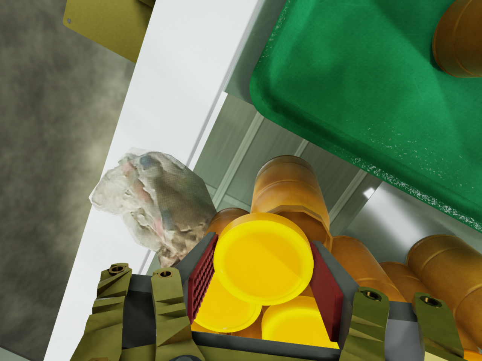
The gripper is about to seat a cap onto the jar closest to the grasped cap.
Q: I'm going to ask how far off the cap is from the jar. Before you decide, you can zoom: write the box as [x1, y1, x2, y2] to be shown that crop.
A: [160, 130, 380, 350]
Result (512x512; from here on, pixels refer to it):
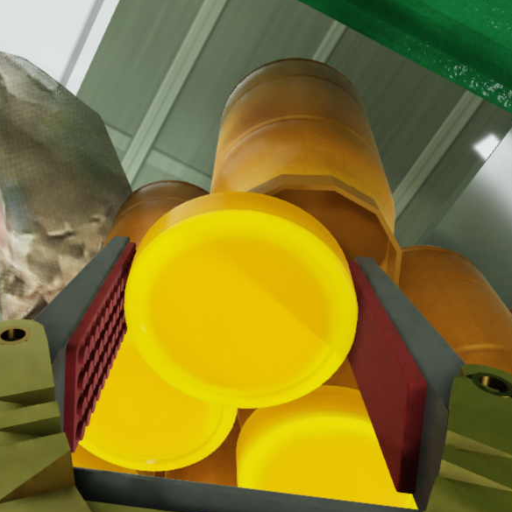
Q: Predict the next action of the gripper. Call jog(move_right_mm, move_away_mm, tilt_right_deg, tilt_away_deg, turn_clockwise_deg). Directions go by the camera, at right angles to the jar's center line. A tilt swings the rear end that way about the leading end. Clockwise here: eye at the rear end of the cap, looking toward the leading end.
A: jog(18.3, -0.5, 1, -1, 0)
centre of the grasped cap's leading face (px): (238, 291)
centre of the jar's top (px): (304, 269)
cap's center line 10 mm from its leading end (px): (238, 316)
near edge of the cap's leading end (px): (226, 191)
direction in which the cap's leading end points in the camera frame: [0.11, -0.30, 0.95]
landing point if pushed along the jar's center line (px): (238, 274)
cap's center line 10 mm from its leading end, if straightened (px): (238, 315)
